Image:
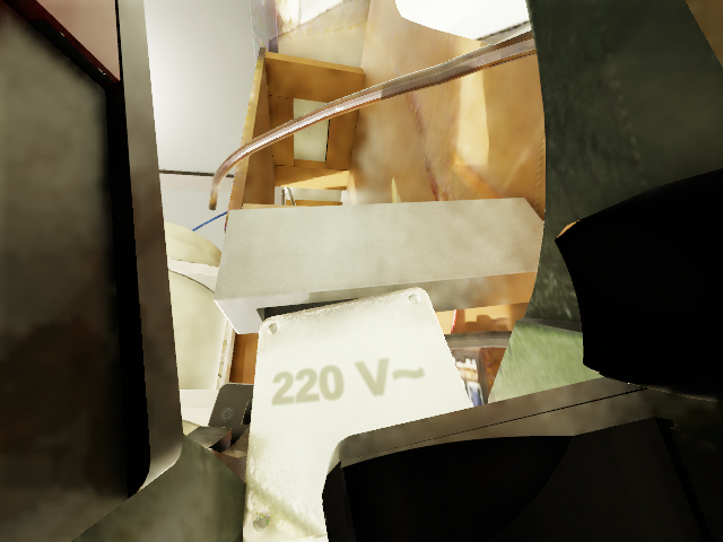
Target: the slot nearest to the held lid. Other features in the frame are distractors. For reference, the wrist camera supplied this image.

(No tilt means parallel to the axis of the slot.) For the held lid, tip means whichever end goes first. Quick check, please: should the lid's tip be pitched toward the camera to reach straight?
Yes
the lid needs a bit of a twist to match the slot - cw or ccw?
cw
